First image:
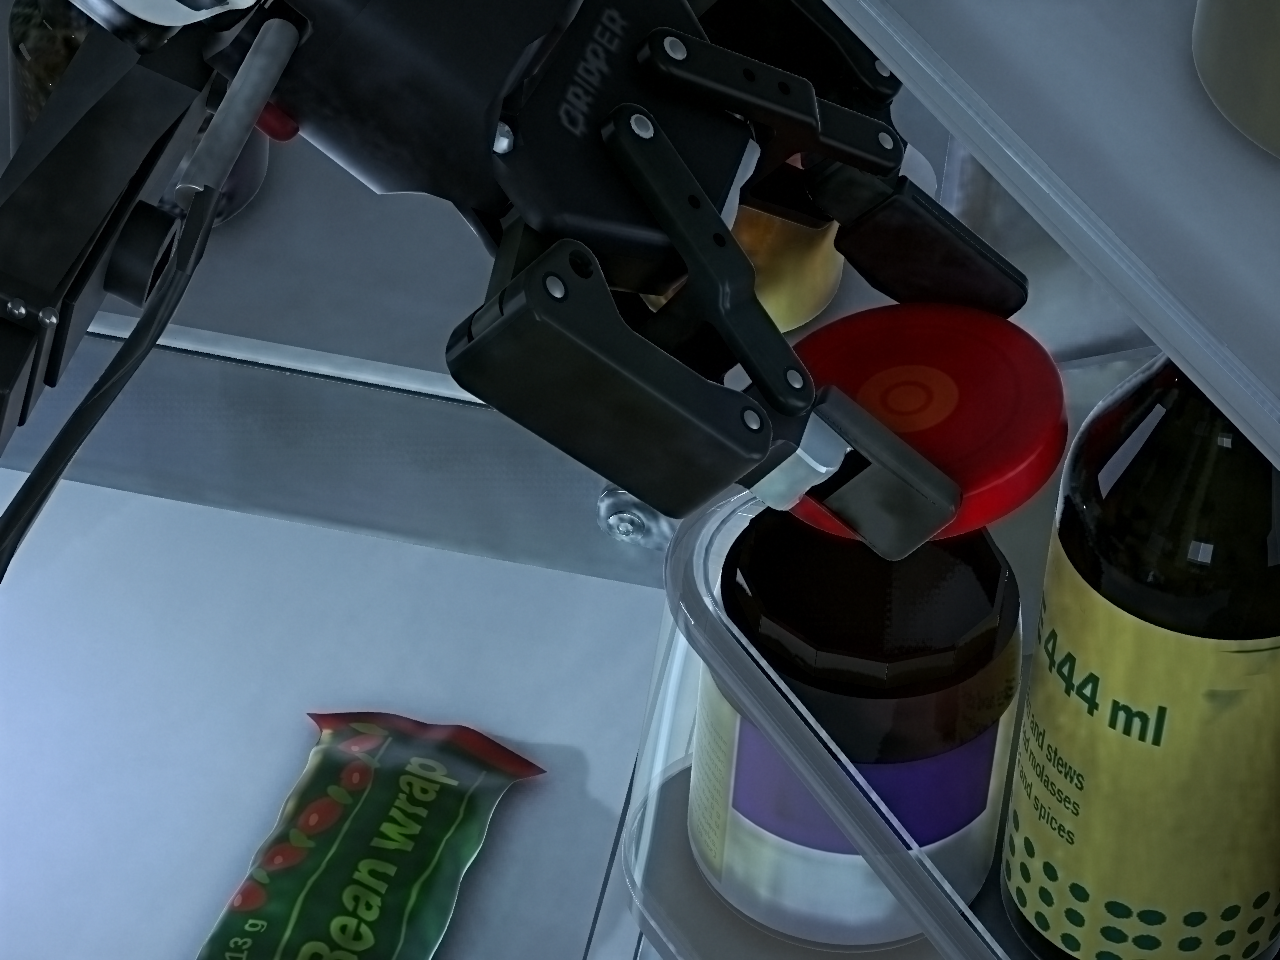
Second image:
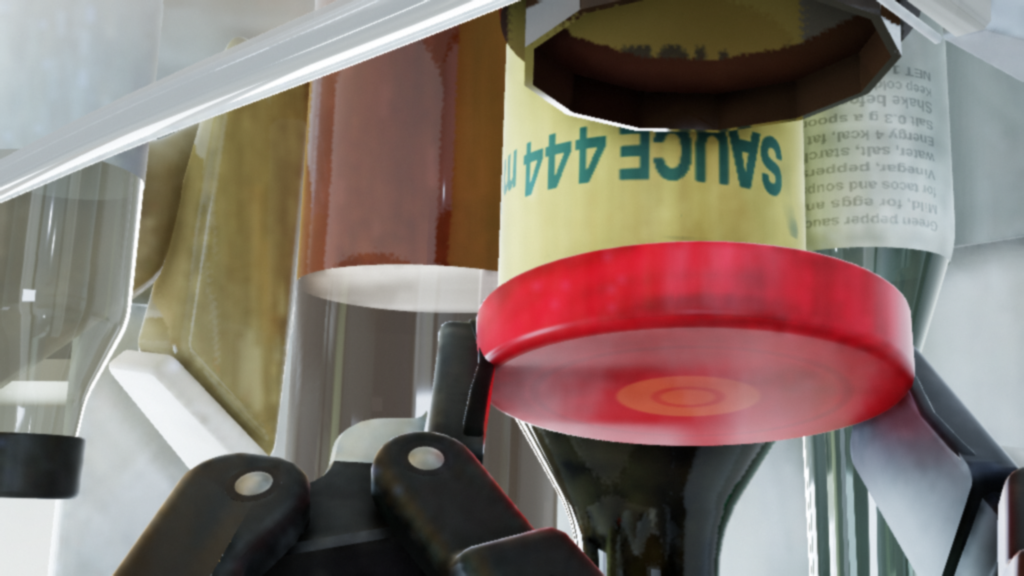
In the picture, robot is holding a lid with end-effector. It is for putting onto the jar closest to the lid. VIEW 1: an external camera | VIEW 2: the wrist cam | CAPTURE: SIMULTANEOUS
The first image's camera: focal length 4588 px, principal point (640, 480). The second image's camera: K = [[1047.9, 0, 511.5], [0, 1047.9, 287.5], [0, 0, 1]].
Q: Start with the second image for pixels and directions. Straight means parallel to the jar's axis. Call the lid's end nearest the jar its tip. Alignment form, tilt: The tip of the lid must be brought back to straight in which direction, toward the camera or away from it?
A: The tip must be brought back 12° toward the camera.
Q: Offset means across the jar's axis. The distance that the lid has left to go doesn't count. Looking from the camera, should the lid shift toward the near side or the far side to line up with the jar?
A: Near side
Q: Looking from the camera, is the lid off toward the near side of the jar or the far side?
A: Far side
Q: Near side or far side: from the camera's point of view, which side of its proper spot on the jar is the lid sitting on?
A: Far side
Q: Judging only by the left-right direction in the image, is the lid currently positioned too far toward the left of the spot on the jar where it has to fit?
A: Yes
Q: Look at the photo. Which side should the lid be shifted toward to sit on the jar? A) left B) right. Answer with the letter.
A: B
